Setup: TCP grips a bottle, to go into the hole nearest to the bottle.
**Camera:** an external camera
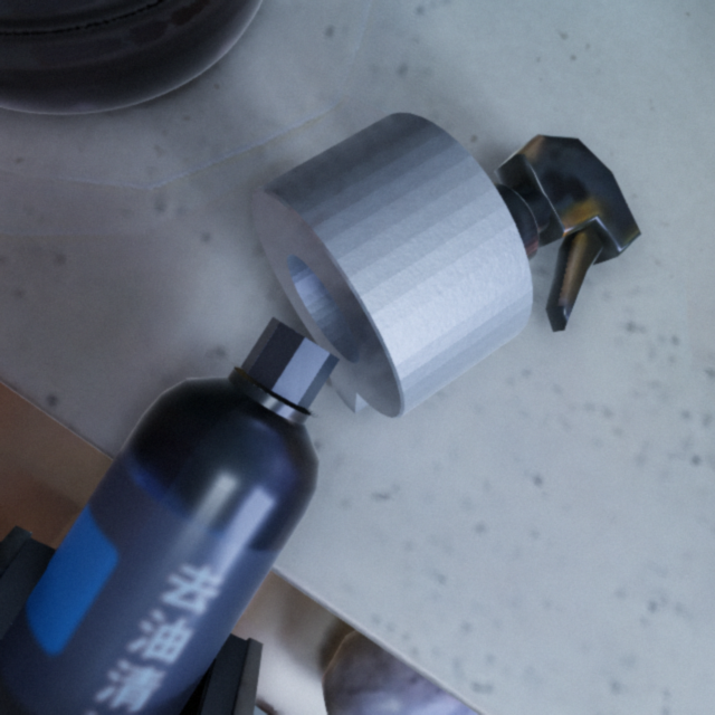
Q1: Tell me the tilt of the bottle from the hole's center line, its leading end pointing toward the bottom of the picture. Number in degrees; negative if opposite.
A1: -25

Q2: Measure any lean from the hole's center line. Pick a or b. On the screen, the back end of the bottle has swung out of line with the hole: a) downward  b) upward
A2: a

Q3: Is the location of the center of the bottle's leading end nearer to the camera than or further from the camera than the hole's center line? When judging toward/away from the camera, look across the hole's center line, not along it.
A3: further

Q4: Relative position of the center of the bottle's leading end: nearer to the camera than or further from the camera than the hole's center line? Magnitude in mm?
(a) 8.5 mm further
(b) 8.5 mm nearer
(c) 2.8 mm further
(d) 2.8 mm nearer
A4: a

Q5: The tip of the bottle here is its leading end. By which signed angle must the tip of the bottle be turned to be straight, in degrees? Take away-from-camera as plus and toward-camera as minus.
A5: +10°

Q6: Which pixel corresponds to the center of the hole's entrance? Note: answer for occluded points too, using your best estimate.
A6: [322, 310]

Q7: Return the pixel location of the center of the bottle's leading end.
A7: [306, 338]

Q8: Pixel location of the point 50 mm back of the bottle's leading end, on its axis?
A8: [204, 498]

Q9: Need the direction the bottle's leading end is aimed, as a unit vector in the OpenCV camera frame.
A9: [0.54, -0.84, 0.02]

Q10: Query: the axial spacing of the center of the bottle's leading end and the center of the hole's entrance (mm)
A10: 5.8 mm

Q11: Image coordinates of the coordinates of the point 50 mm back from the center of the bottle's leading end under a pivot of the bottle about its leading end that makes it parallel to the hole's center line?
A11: [137, 446]

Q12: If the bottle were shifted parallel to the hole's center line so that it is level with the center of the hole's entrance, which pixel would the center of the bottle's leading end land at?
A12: [324, 326]

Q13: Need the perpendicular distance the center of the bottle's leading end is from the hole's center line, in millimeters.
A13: 9.3 mm
